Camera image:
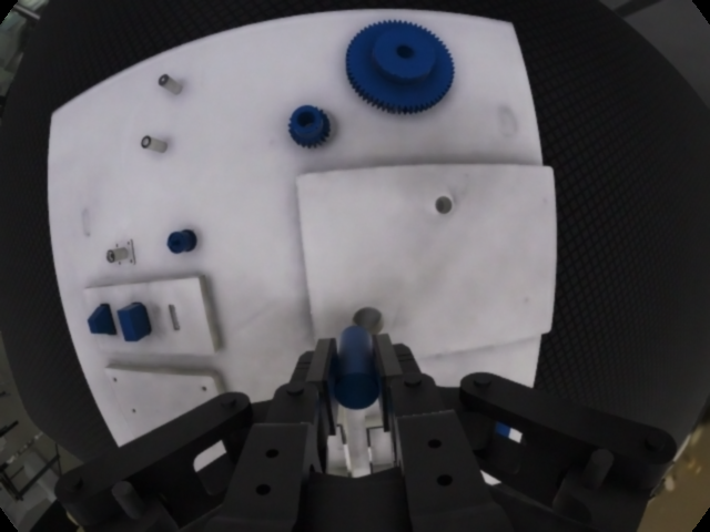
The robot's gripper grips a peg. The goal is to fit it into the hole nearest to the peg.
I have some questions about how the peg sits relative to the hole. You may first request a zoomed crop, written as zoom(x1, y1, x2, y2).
zoom(290, 280, 420, 410)
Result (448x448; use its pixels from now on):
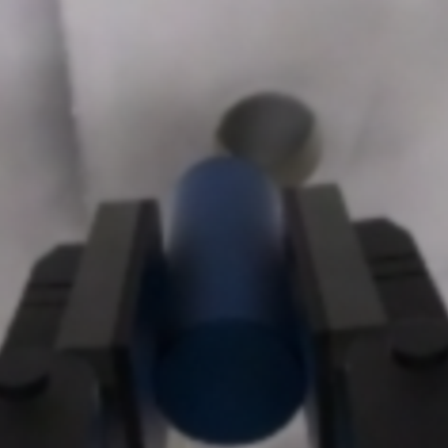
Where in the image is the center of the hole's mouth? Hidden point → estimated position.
(268,145)
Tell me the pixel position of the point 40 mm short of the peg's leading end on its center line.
(228,343)
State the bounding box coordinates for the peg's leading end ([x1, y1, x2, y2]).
[171, 154, 278, 254]
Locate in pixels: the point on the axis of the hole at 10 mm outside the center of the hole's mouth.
(272,169)
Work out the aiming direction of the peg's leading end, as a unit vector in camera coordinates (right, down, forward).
[-0.01, -0.14, 0.99]
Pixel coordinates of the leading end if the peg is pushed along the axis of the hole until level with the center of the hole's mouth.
(223,167)
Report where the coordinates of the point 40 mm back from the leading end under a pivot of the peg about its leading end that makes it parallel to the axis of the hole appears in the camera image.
(232,354)
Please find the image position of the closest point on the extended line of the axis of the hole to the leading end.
(274,182)
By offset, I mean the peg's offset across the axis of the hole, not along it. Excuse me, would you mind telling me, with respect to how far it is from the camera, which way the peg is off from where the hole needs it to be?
Too far from the camera
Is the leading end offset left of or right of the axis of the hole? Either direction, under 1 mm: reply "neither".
left
